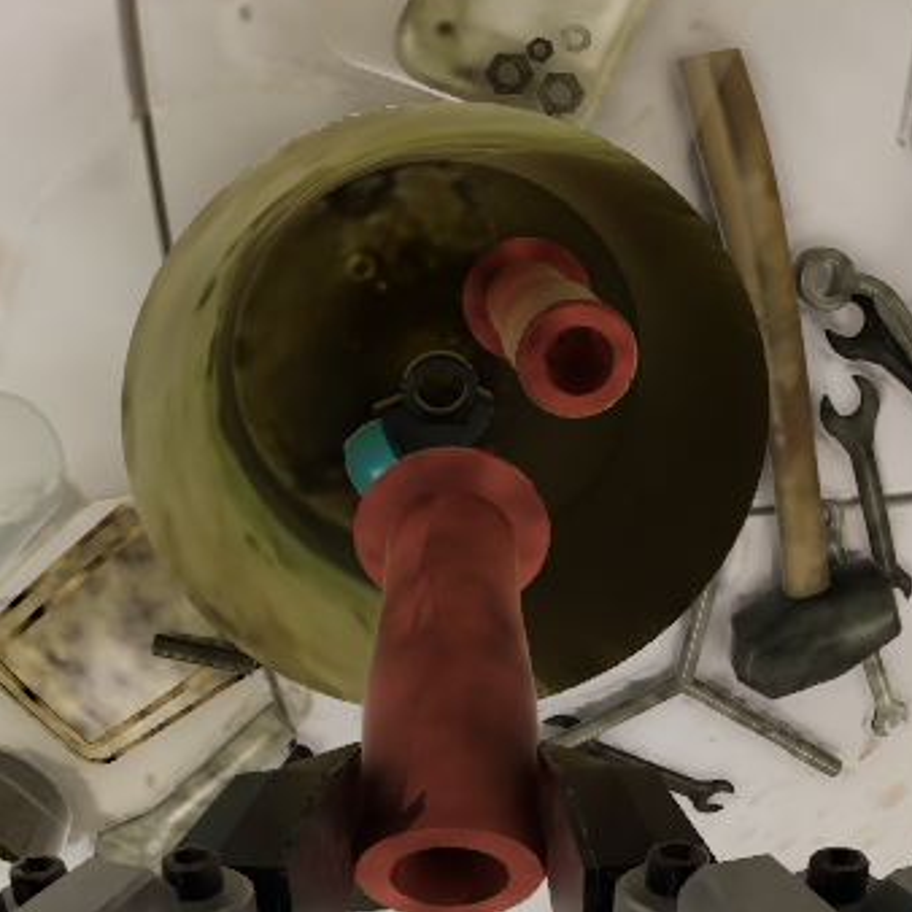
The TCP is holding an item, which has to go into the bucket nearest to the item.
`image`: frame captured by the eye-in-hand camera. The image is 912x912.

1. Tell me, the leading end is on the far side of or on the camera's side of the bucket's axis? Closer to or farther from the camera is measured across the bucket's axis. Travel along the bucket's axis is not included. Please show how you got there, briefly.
Leading end at (451, 530), bucket at (450, 450)
Gap along the axis ≈ 21.0 mm
Pushed straight in, it lands at (447, 492)
Its miss has a component of 40.5 px away from the camera
Scale that way ≈ 3.79 px/mm
Offset = 40.5 / 3.79 = 10.7 mm
Final answer: far side

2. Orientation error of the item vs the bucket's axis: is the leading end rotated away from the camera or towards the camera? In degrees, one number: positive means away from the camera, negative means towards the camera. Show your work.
If it were straight, the item would be seen about 27° from end-on
It's seen about 34° from end-on
Its tail end leans 34 - 27 = 7° away from the camera, so its leading end points towards the camera
Final answer: -7

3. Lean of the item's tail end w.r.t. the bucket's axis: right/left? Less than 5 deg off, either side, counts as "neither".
neither

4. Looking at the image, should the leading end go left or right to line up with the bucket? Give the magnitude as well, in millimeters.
right, 2.0 mm

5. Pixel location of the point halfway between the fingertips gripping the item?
(451, 761)

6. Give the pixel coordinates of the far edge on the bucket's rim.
(481, 708)

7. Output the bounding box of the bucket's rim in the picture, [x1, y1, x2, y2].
[126, 106, 763, 710]

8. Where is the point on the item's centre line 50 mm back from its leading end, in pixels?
(450, 694)

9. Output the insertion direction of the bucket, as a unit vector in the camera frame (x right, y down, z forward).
[-0.07, -0.50, 0.87]

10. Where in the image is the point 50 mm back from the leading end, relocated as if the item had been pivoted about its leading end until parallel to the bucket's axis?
(466, 667)
